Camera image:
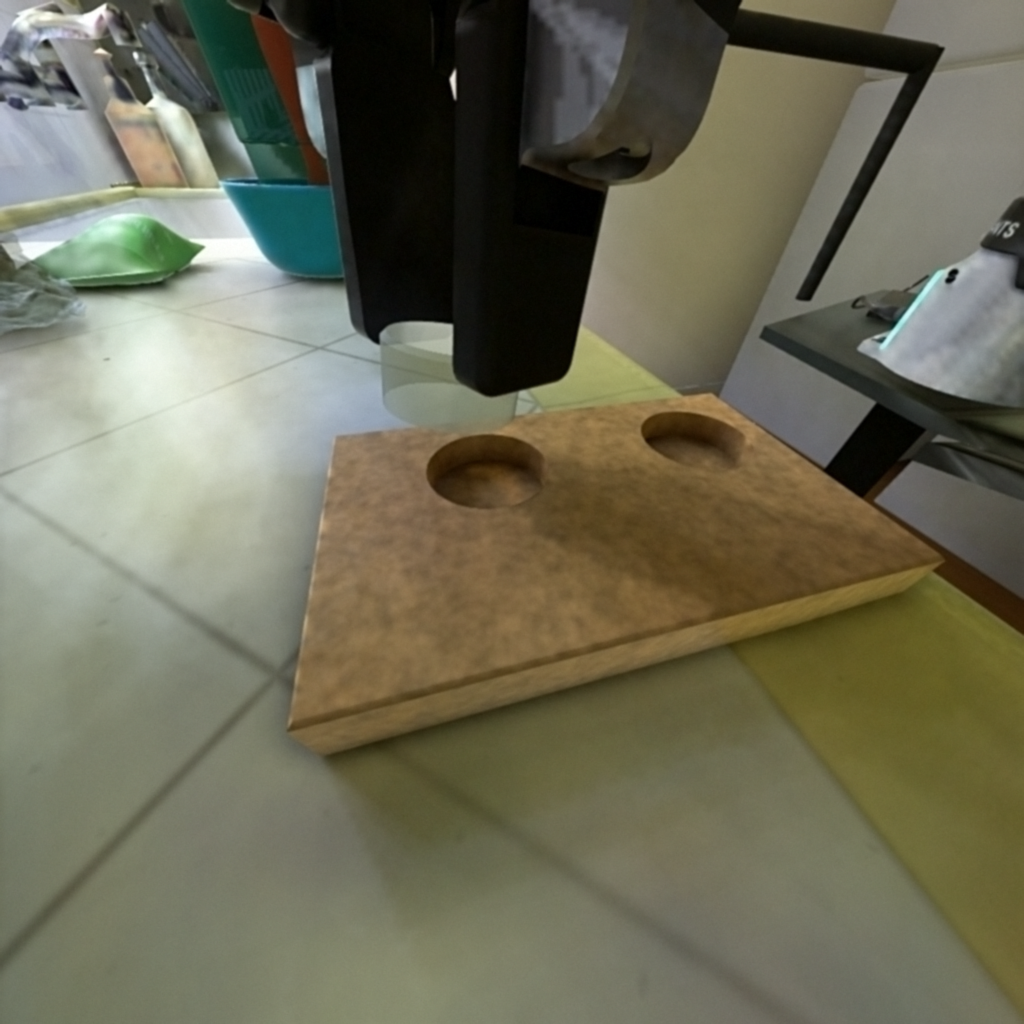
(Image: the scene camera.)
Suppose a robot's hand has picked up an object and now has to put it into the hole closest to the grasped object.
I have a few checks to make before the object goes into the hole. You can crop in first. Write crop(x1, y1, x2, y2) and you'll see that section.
crop(300, 300, 610, 610)
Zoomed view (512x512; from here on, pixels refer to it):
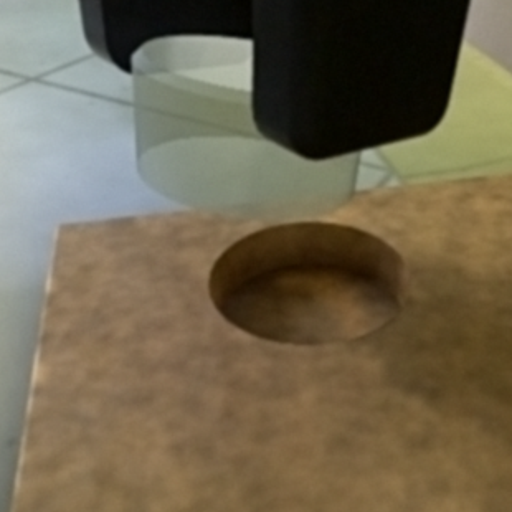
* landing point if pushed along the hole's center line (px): (258, 259)
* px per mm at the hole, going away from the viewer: 4.4
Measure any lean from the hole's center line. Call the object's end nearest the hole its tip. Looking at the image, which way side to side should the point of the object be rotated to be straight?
Right
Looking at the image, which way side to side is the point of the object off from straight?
Left
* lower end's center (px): (249, 173)
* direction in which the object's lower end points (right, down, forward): [-0.16, 0.79, 0.59]
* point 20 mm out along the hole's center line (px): (305, 135)
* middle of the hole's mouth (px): (310, 275)
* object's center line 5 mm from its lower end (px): (252, 133)
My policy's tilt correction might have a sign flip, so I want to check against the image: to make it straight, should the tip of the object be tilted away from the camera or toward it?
The tip should be tilted away from the camera.
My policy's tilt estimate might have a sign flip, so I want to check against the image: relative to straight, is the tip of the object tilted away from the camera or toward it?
The tip is tilted toward the camera.
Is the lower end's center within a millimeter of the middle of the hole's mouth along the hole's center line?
no
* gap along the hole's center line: 1.32 cm
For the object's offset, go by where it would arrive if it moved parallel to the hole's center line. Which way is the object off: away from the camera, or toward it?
away
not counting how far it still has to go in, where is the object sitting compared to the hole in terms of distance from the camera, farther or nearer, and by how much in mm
farther, 4.6 mm
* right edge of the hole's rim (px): (408, 270)
